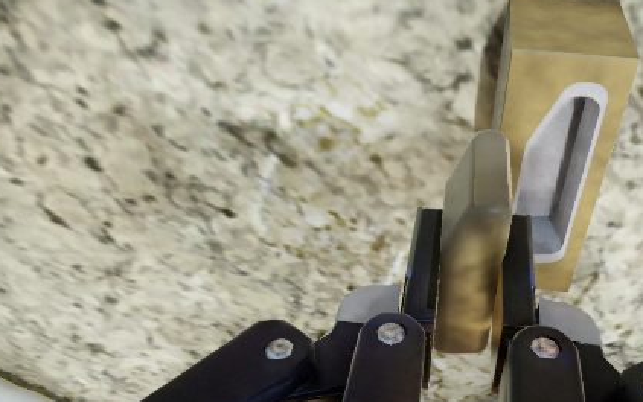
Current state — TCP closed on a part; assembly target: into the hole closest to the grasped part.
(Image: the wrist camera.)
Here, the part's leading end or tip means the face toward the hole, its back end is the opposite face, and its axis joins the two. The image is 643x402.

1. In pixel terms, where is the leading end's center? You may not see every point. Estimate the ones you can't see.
(468, 210)

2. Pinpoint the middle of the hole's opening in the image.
(549, 184)

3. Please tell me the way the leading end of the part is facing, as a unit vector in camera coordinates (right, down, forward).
[0.07, -0.66, 0.74]

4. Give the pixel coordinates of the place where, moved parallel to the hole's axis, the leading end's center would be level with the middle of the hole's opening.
(470, 184)

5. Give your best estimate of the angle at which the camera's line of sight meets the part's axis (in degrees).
44

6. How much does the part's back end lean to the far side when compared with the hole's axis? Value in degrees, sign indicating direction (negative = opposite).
1

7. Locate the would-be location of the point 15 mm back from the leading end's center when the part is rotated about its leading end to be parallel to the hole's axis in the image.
(466, 253)

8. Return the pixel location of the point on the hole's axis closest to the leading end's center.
(551, 210)

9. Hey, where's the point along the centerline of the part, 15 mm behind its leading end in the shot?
(466, 253)

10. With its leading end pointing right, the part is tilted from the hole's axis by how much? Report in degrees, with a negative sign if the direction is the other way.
0

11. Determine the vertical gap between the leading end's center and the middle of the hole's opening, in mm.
10
